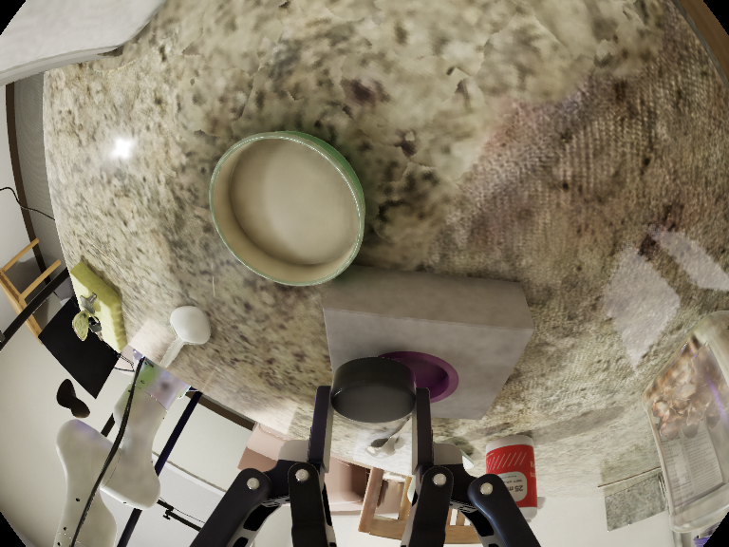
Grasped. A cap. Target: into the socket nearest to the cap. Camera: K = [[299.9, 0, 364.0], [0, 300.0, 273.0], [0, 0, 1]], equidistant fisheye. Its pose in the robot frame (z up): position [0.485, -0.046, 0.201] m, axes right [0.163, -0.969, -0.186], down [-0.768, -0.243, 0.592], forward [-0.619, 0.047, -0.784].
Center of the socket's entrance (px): (409, 381)
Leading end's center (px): (374, 381)
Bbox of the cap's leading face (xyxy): [333, 356, 415, 400]
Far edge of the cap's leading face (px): (372, 400)
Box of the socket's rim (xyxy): [370, 357, 449, 400]
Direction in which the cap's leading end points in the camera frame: [0.04, -0.59, 0.81]
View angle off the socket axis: 57 degrees
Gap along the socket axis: 8.1 mm
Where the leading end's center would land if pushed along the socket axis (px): (376, 367)
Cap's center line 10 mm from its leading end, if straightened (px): (370, 398)

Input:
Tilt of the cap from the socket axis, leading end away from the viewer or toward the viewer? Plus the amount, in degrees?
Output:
Away, 1 degree

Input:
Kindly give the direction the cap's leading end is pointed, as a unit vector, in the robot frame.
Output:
[-0.04, 0.14, -0.99]

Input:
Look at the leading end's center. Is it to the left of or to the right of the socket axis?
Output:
Left

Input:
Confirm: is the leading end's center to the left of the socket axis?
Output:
Yes

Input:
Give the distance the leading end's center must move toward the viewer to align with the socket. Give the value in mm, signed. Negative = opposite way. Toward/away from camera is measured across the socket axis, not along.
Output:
-8.4

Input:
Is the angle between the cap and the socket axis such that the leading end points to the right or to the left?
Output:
Left

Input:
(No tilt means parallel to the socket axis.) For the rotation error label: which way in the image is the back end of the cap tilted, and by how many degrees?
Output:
Right, 8°

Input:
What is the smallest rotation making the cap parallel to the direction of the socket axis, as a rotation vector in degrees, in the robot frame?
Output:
[-8, -2, 0]
